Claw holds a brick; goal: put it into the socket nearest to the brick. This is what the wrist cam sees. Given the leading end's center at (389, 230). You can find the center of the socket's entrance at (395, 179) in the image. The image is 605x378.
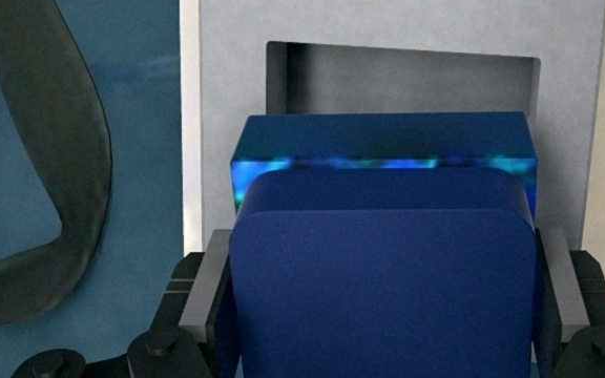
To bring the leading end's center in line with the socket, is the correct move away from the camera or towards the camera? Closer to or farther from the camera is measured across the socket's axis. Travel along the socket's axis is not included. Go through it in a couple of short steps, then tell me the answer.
Leading end at (389, 230), socket at (395, 179)
Gap along the axis ≈ 7.8 mm
Pushed straight in, it lands at (392, 218)
Its miss has a component of 38.7 px away from the camera
Scale that way ≈ 3.76 px/mm
Offset = 38.7 / 3.76 = 10.3 mm
Answer: towards

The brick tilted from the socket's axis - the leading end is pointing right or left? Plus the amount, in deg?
7° left

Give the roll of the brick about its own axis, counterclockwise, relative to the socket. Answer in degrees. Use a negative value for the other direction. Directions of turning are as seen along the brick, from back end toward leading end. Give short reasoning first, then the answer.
Across its leading end, its midline runs from (259, 231) to (520, 229)
Matched to the socket, that would run from (258, 225) to (519, 236)
So it's rolled about 3° counterclockwise
Answer: 3

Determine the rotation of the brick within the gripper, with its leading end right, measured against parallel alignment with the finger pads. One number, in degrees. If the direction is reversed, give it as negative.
0

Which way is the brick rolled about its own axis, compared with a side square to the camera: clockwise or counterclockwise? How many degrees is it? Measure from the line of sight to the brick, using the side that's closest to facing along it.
3° counterclockwise

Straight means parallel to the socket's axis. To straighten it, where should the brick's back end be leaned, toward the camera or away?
It should be leaned toward the camera.

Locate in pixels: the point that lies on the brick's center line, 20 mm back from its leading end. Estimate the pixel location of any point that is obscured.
(387, 278)

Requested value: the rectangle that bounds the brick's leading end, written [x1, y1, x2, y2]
[247, 109, 525, 336]

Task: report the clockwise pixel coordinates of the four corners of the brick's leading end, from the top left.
(247, 113), (525, 109), (515, 335), (269, 336)

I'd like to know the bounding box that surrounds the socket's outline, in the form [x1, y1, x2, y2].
[264, 40, 541, 311]

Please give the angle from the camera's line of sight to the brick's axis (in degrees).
32

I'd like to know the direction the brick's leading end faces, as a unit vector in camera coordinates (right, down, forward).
[0.03, -0.42, 0.91]

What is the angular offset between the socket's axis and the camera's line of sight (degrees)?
20

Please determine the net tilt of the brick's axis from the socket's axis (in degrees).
10
